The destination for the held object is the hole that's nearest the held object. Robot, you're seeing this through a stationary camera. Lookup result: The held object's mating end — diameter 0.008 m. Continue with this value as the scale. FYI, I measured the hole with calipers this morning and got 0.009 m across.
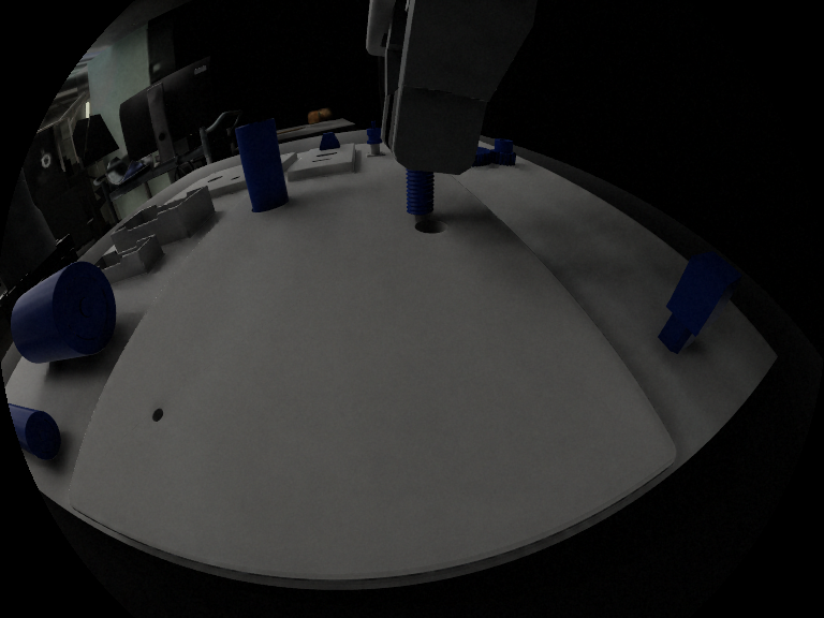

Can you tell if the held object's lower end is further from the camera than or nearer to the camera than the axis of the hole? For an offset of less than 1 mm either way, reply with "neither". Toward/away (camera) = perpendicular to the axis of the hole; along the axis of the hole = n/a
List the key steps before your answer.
Lower end at [420, 210], hole at [431, 226]
Gap along the axis ≈ 2.1 mm
Pushed straight in, it lands at [420, 217]
Its miss has a component of 8.9 px further from the camera
Scale that way ≈ 1.34 px/mm
Offset = 8.9 / 1.34 = 6.6 mm
=> Further

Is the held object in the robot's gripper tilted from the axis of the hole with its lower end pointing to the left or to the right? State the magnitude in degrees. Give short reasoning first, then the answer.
Lower end at [420, 210]
10 mm back along its center line: [420, 178]
If it were straight, that would be at [419, 178]
The difference has a component of 0.4 px to the right
At about 3.51 px/mm, that's 0.4 / 3.51 = 0.1 mm
Its back end leans asin(0.1 / 10) = 1° that way, so its lower end points to the left
=> Left, 1°

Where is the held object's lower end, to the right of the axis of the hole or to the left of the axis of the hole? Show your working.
Lower end at [420, 210], hole at [431, 226]
Gap along the axis ≈ 2.1 mm
Pushed straight in, it lands at [420, 217]
Its miss has a component of 11.0 px to the left
Scale that way ≈ 3.42 px/mm
Offset = 11.0 / 3.42 = 3.2 mm
=> Left

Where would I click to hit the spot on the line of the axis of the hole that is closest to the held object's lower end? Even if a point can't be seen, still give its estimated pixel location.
[431, 219]
